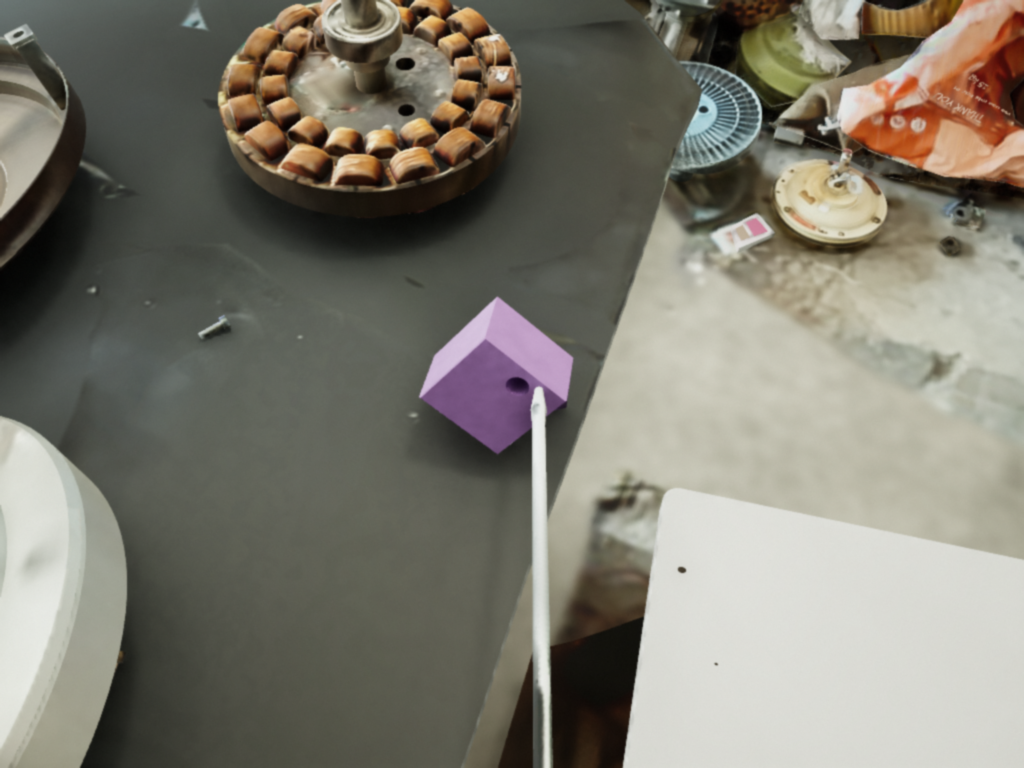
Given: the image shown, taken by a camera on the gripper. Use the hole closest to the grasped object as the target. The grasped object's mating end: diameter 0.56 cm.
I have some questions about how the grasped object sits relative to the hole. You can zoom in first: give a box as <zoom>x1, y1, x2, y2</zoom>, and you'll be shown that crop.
<zoom>480, 350, 600, 470</zoom>
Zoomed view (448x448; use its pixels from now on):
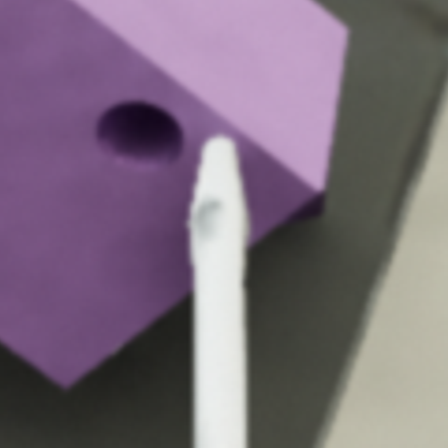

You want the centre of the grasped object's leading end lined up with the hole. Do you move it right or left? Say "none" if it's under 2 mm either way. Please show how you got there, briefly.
Leading end at [219, 148], hole at [139, 136]
Gap along the axis ≈ 1.2 mm
Pushed straight in, it lands at [220, 141]
Its miss has a component of 80.3 px right
Scale that way ≈ 10.28 px/mm
Offset = 80.3 / 10.28 = 7.8 mm
Answer: Left

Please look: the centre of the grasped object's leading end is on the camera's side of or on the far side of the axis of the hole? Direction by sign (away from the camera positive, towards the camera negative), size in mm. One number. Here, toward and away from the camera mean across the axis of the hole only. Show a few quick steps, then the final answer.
Leading end at [219, 148], hole at [139, 136]
Gap along the axis ≈ 1.2 mm
Pushed straight in, it lands at [220, 141]
Its miss has a component of 12.4 px towards the camera
Scale that way ≈ 7.98 px/mm
Offset = 12.4 / 7.98 = 1.6 mm
Answer: -1.6

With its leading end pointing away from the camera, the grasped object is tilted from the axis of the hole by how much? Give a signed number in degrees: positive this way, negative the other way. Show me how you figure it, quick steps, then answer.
If it were straight, the grasped object would be seen about 39° from end-on
It's seen about 38° from end-on
Its rear end leans 39 - 38 = 1° towards the camera, so its leading end points away from the camera
Answer: +1

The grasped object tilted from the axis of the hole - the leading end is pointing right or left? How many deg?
7° left
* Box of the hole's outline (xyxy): [95, 101, 184, 171]
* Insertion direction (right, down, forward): [0.15, -0.61, 0.78]
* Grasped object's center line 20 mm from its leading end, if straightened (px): [192, 283]
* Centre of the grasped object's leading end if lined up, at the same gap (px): [138, 144]
